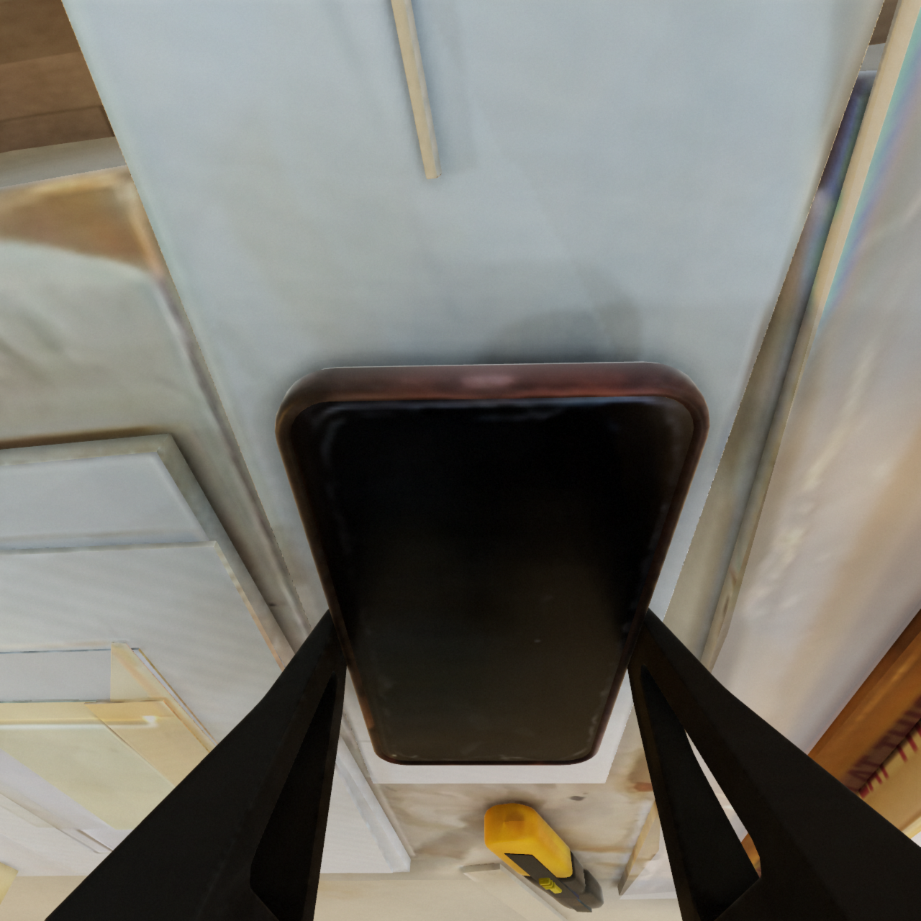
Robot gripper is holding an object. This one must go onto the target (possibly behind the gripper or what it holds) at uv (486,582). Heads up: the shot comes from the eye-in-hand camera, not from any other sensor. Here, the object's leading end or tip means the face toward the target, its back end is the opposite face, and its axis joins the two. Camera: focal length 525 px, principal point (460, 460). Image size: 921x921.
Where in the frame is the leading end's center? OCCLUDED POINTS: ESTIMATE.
(486, 615)
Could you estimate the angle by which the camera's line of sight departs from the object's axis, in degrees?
56
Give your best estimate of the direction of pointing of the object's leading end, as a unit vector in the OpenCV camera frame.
[0.01, -0.64, 0.77]
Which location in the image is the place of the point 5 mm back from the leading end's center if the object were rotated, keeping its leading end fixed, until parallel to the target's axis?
(486, 632)
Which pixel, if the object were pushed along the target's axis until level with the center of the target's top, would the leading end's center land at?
(485, 584)
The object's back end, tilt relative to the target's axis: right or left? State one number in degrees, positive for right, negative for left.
1
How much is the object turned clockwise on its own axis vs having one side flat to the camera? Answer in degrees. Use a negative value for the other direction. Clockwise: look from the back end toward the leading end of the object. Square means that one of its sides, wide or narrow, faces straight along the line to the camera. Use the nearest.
2
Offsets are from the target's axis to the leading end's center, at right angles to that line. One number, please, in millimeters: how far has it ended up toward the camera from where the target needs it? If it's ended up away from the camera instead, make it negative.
-0.9 mm
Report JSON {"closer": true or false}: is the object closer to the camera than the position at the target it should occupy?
{"closer": false}
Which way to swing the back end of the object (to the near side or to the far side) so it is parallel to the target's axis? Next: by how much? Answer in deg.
1° to the near side
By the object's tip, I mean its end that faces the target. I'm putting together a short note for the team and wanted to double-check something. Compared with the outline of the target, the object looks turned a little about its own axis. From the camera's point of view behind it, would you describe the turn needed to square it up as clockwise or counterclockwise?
Counterclockwise
